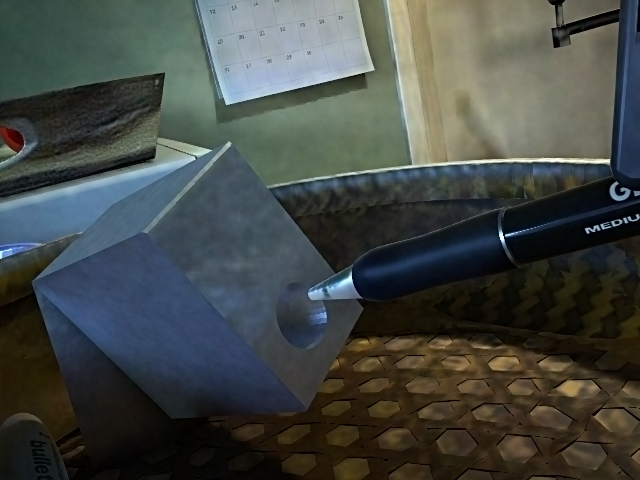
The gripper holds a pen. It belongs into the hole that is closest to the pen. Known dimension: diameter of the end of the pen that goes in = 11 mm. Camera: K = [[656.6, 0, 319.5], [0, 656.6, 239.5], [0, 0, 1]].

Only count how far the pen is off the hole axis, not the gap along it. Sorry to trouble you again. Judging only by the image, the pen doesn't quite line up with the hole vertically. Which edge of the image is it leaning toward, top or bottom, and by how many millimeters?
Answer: Top, 4 mm
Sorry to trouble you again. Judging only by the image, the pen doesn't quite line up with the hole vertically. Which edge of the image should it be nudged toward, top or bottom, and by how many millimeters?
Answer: Bottom, 4 mm
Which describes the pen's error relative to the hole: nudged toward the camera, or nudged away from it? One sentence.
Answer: It's nudged toward the camera.
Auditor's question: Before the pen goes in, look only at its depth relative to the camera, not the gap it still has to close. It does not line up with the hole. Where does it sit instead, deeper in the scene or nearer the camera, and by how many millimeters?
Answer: Nearer the camera, 5 mm
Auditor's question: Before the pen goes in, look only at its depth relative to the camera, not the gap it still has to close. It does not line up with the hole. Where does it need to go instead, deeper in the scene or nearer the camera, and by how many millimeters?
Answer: Deeper in the scene, 5 mm
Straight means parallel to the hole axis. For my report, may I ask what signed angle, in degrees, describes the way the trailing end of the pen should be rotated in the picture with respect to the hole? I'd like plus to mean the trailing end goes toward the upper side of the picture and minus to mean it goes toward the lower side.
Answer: -2°
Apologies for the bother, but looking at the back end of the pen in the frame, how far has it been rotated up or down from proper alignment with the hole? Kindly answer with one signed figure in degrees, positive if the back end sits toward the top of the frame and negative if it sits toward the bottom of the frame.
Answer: +2°
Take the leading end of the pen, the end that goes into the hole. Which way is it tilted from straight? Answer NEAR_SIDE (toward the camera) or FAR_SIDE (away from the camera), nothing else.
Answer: NEAR_SIDE
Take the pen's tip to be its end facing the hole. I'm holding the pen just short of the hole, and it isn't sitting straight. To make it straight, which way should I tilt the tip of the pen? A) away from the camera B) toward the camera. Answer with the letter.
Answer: A
